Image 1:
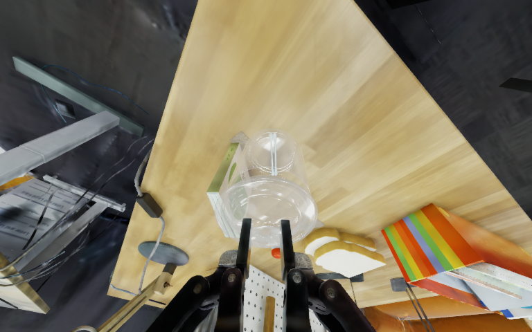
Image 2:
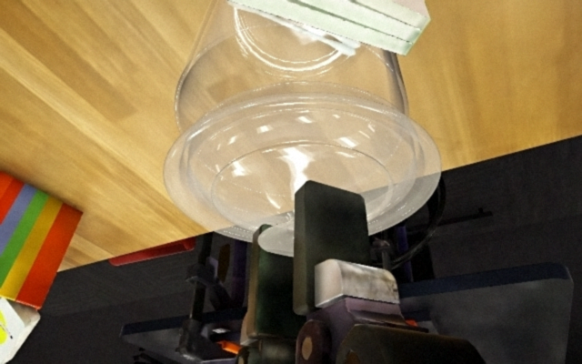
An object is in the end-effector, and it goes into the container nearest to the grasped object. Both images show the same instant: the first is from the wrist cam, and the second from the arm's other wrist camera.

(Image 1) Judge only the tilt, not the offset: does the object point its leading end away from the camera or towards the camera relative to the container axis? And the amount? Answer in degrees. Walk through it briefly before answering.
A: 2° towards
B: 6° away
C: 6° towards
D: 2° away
If it were straight, the object would be seen about 53° from end-on
It's seen about 47° from end-on
Its back end leans 53 - 47 = 6° towards the camera, so its leading end points away from the camera
Final answer: B
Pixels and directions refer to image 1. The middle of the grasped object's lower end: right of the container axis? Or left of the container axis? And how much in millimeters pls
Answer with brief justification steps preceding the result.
Leading end at (266,209), container at (268,199)
Gap along the axis ≈ 17.0 mm
Pushed straight in, it lands at (267,196)
Its miss has a component of 0.9 px left
Scale that way ≈ 0.95 px/mm
Offset = 0.9 / 0.95 = 0.9 mm
Final answer: 0.9 mm left
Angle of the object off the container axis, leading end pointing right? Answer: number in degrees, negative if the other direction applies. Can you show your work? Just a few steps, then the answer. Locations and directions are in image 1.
Leading end at (266,209)
30 mm back along its center line: (265,237)
If it were straight, that would be at (263,239)
The difference has a component of 2.2 px right
At about 1.22 px/mm, that's 2.2 / 1.22 = 1.8 mm
Its back end leans asin(1.8 / 30) = 3° that way, so its leading end points left
Final answer: -3
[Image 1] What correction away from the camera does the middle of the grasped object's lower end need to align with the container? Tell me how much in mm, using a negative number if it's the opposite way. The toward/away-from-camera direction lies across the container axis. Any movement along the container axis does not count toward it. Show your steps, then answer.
Image 1: leading end at (266,209), container at (268,199)
Image 2: leading end at (300,165), container at (290,129)
Let g be the gap along the axis, d the offset away from image 1's camera, and s the offset to the right in image 1
s ≈ -1.0 mm
In image 1 it looks 9.9 mm out along the axis: 0.76 g + 0.65 d = 9.9
In image 2 it looks 12.8 mm out along the axis: 0.69 g - 0.33 d + 0.64 s = 12.8
Solving: g = 17.2 mm, d = -4.8 mm
Final answer: 4.8
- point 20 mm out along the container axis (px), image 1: (266,215)
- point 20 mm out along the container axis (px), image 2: (288,168)
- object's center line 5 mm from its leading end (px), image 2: (301,177)
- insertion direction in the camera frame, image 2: [0.04, -0.78, 0.62]
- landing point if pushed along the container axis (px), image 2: (302,132)
